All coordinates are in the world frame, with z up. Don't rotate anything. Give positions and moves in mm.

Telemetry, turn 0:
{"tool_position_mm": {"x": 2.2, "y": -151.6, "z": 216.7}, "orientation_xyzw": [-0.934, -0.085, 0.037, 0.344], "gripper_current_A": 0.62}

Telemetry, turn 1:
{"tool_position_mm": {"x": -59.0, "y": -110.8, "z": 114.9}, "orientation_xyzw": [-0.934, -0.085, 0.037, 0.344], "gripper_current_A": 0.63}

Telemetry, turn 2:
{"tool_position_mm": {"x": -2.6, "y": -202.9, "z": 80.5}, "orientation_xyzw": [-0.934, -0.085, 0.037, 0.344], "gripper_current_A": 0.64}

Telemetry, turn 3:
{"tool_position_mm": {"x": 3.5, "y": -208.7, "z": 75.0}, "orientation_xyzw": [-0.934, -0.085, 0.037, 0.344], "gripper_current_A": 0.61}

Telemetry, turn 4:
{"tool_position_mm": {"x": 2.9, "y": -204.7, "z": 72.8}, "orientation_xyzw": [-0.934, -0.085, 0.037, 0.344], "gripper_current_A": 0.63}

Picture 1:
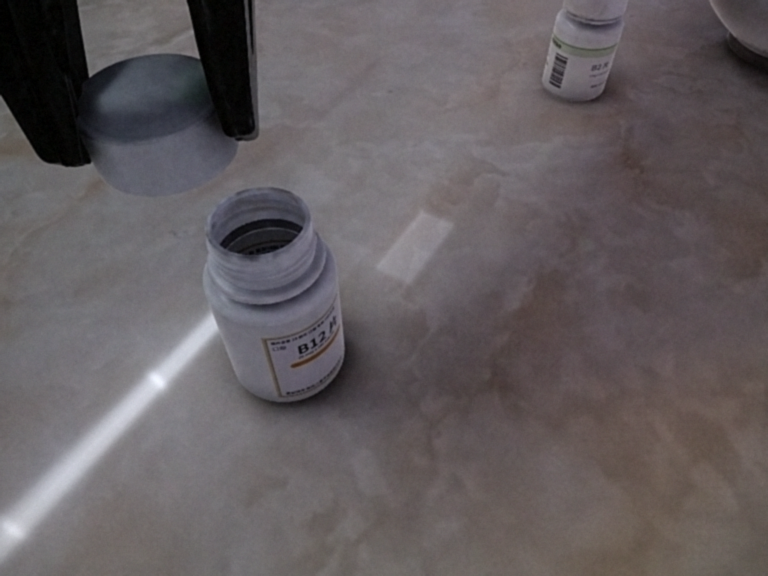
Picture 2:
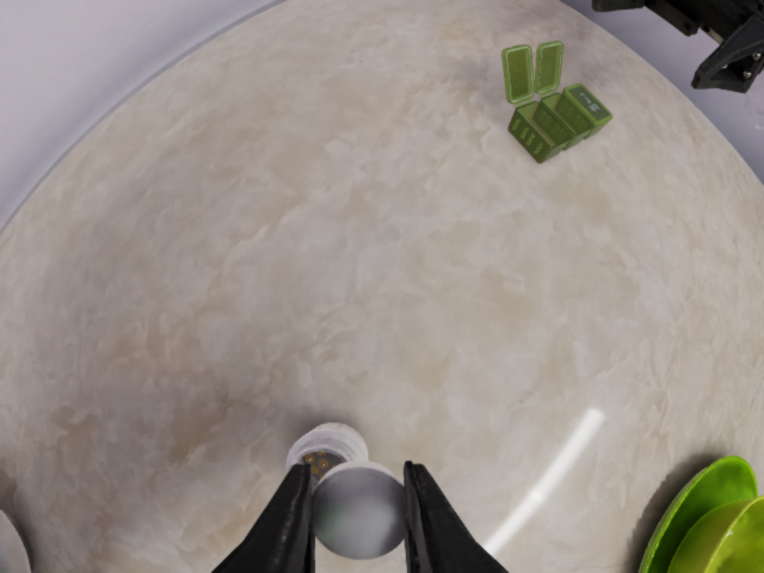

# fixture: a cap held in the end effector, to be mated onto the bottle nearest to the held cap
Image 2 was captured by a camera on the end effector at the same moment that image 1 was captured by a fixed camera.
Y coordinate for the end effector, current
-204.7

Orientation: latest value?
[-0.934, -0.085, 0.037, 0.344]

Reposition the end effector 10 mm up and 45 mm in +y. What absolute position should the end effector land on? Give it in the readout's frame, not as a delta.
{"x": 2.9, "y": -159.7, "z": 82.8}
